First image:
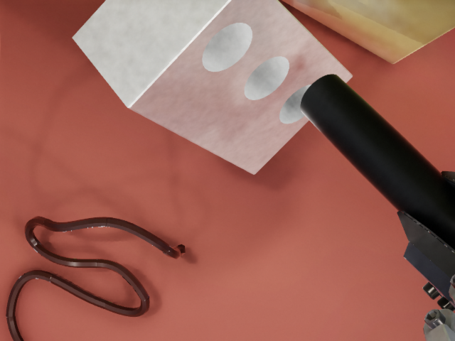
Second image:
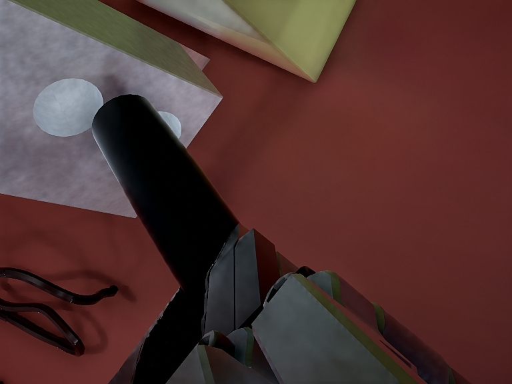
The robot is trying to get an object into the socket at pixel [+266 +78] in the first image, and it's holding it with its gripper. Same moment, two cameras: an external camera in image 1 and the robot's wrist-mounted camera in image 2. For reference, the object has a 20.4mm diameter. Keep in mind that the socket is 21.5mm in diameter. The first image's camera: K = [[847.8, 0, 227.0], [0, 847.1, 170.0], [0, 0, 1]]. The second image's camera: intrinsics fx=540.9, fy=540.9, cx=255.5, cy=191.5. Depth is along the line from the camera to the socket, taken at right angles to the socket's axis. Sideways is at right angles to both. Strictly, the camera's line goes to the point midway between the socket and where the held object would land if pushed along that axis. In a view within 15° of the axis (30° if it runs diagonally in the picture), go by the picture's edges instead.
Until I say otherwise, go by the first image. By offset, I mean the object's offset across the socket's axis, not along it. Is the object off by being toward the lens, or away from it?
Away from the lens, 6.2 mm.
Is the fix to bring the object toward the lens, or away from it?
Toward the lens, 6.2 mm.
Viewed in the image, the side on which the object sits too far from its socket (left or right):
Right
